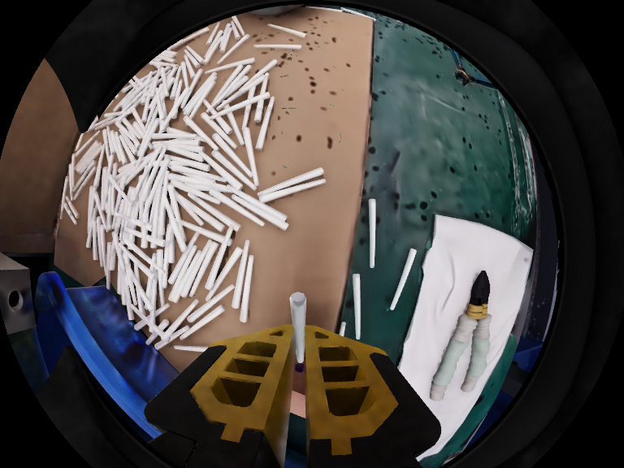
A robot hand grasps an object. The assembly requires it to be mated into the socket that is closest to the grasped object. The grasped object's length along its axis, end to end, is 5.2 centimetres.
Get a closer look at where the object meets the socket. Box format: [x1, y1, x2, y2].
[260, 310, 360, 410]
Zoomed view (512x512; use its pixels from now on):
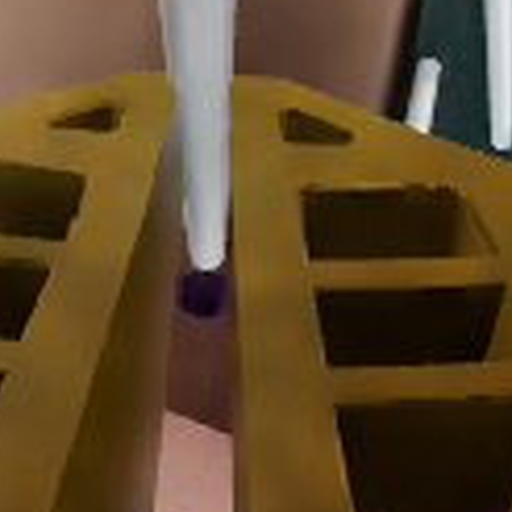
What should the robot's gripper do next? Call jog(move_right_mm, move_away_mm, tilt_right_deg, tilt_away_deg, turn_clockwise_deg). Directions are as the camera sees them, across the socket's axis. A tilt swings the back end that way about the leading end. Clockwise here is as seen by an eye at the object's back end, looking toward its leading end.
jog(0.4, 0.4, 5, 2, 0)
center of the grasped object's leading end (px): (207, 259)
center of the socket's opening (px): (204, 293)
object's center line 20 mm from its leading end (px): (203, 163)
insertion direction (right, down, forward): [-0.12, 0.86, 0.50]
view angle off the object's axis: 26°
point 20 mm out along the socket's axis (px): (220, 208)
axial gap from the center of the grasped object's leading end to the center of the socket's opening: 9 mm
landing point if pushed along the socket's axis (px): (200, 295)
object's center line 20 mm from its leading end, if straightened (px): (225, 161)
